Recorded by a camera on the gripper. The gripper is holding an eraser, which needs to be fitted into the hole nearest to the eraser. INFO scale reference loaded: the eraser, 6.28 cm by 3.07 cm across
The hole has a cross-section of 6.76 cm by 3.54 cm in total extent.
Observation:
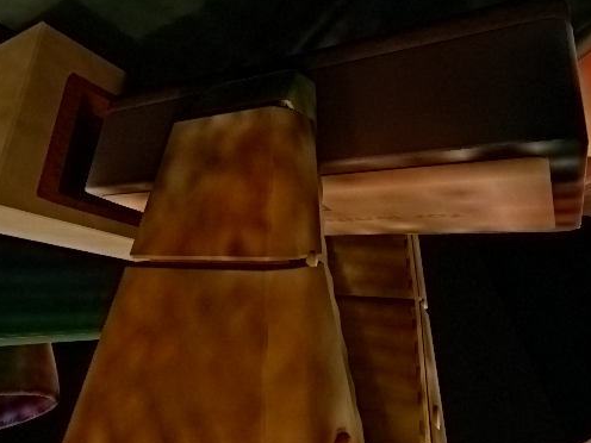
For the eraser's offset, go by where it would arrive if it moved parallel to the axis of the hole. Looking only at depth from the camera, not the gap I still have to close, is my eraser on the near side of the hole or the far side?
It's on the near side.

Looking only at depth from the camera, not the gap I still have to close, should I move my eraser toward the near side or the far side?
Toward the far side.

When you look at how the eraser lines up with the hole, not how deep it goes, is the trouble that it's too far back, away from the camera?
No

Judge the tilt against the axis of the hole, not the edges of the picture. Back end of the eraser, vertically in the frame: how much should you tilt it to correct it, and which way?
5°, up

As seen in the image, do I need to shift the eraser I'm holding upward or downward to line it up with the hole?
upward
